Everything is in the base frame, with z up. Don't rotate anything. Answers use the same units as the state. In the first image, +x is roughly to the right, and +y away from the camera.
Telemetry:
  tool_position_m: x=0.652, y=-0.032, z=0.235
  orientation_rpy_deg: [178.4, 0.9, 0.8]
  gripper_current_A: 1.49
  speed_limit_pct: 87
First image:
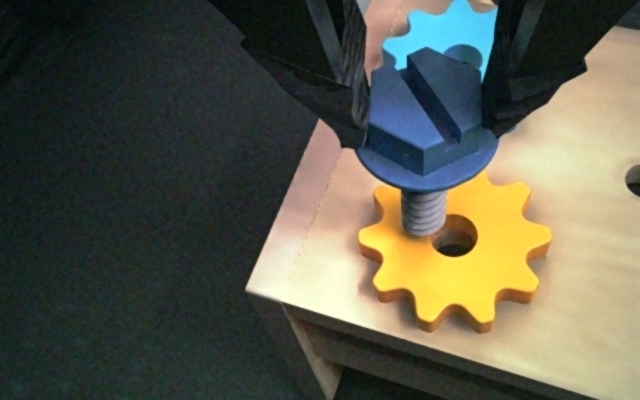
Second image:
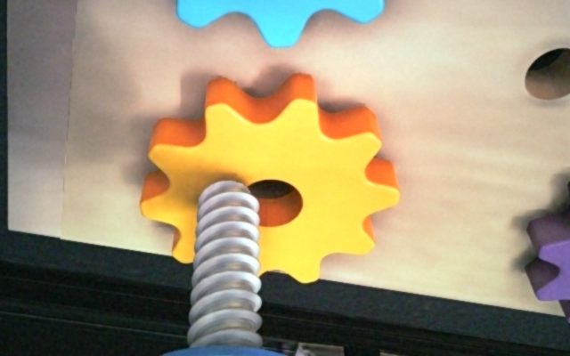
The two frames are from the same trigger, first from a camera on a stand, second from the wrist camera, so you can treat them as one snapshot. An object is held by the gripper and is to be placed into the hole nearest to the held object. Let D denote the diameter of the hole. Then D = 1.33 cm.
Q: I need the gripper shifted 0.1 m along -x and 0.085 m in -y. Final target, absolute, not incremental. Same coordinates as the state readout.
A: x=0.552, y=-0.117, z=0.235
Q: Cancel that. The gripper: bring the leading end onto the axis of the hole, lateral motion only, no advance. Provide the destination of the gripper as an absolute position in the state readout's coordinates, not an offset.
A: x=0.661, y=-0.035, z=0.235
